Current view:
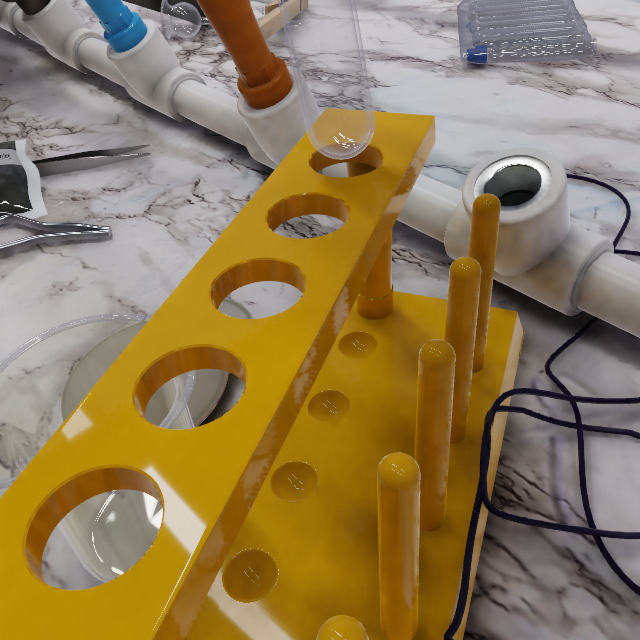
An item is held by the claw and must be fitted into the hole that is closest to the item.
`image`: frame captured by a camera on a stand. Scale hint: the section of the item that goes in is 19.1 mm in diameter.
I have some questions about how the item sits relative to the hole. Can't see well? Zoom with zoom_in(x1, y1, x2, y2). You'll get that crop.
zoom_in(220, 0, 460, 240)
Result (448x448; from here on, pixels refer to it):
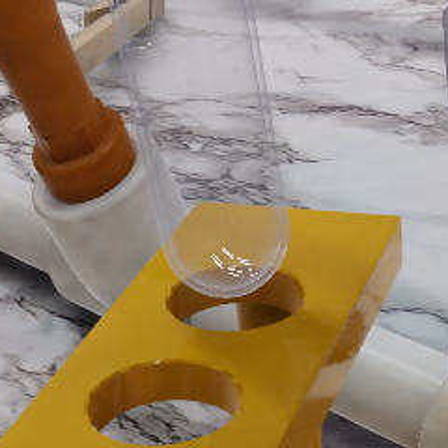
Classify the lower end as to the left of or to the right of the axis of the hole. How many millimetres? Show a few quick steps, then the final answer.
Lower end at (237, 293), hole at (236, 296)
Gap along the axis ≈ 3.4 mm
Pushed straight in, it lands at (238, 313)
Its miss has a component of 1.3 px right
Scale that way ≈ 6.29 px/mm
Offset = 1.3 / 6.29 = 0.2 mm
Answer: Right, 0.2 mm
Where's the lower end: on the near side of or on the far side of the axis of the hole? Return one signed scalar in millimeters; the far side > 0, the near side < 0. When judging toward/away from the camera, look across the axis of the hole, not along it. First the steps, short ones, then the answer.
Lower end at (237, 293), hole at (236, 296)
Gap along the axis ≈ 3.4 mm
Pushed straight in, it lands at (238, 313)
Its miss has a component of 17.6 px to the near side
Scale that way ≈ 2.99 px/mm
Offset = 17.6 / 2.99 = 5.9 mm
Answer: -5.9
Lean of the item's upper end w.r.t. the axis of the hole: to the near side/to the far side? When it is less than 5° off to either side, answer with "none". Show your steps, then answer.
If it were straight, the item would be seen about 63° from end-on
It's seen about 74° from end-on
Its upper end leans 74 - 63 = 11° to the far side, so its lower end points to the near side
Answer: Far side
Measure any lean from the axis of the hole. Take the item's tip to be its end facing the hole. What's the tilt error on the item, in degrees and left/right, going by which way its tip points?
7° right
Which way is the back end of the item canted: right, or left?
It's canted left.
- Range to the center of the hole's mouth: 19.8 cm
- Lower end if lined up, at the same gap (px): (234, 276)
